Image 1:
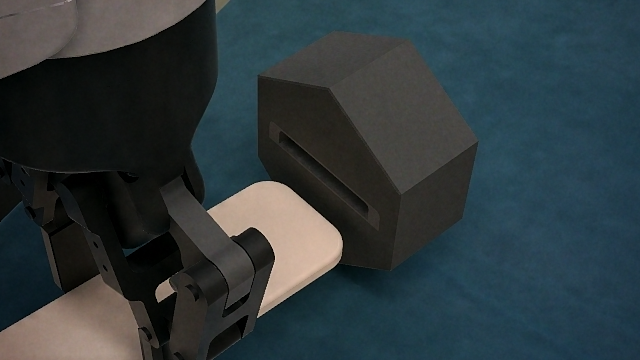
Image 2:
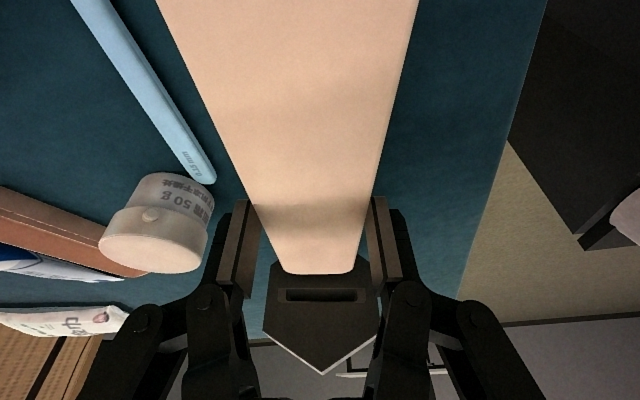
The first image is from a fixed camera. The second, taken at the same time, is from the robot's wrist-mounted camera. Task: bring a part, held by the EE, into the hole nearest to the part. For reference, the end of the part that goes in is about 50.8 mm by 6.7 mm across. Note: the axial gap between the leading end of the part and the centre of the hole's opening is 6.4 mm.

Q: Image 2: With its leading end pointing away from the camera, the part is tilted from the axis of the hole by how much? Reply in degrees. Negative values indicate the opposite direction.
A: +4

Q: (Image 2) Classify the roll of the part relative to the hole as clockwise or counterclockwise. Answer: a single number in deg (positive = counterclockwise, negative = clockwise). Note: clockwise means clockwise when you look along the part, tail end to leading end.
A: +1
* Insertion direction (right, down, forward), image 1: [0.74, -0.49, 0.46]
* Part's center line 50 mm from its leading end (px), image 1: (216, 270)
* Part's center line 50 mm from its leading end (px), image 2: (315, 244)
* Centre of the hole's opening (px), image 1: (322, 173)

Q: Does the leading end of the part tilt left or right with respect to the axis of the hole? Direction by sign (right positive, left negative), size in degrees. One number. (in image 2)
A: +1
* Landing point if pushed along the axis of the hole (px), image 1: (324, 203)
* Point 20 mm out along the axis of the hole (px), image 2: (320, 286)
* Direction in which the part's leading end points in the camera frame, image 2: [0.03, 0.54, 0.84]
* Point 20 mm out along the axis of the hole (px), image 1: (284, 198)
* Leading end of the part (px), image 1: (312, 211)
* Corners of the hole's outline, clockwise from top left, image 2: (286, 289), (357, 289), (358, 301), (285, 301)
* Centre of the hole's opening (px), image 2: (321, 295)
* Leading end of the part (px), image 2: (318, 270)

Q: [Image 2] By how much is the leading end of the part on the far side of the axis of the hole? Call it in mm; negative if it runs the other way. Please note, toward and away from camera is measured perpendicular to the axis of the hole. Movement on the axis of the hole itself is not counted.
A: +16.6

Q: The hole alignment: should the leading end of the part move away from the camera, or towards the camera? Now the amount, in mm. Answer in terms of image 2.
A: Towards, 16.6 mm
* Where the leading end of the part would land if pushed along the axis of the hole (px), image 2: (318, 273)

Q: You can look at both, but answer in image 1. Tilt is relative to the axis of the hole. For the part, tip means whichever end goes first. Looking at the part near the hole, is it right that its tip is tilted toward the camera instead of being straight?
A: No

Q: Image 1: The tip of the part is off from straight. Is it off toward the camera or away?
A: away
